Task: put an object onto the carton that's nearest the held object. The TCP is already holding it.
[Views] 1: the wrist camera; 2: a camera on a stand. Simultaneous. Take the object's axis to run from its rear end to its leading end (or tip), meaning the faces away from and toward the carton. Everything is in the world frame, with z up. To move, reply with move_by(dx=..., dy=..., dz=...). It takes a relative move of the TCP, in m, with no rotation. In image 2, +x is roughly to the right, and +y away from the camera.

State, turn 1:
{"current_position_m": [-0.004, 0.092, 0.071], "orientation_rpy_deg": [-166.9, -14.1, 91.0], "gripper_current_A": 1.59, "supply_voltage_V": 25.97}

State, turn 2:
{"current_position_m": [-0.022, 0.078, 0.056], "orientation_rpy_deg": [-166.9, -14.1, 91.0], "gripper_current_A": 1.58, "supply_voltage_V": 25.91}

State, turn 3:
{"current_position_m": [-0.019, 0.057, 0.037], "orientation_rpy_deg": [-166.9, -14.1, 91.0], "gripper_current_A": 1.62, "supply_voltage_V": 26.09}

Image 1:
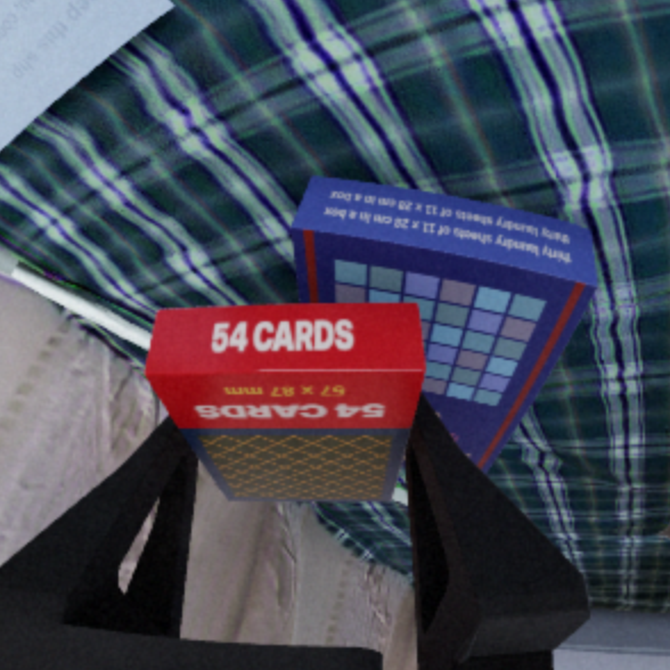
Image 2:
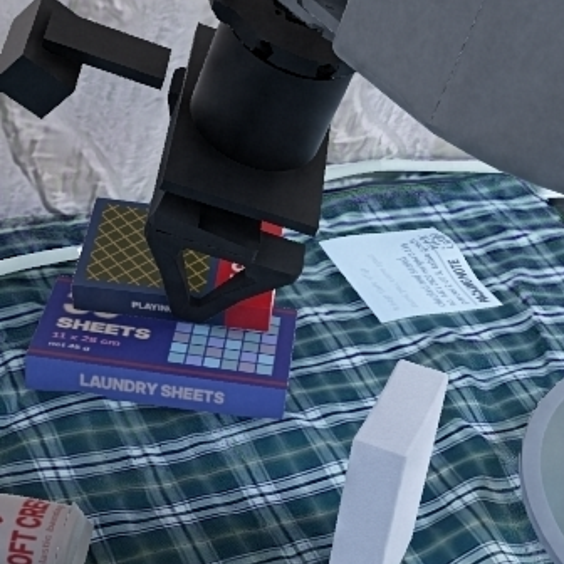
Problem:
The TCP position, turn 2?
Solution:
[-0.022, 0.078, 0.056]

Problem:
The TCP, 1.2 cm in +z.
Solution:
move_by(dx=0.000, dy=0.000, dz=0.012)
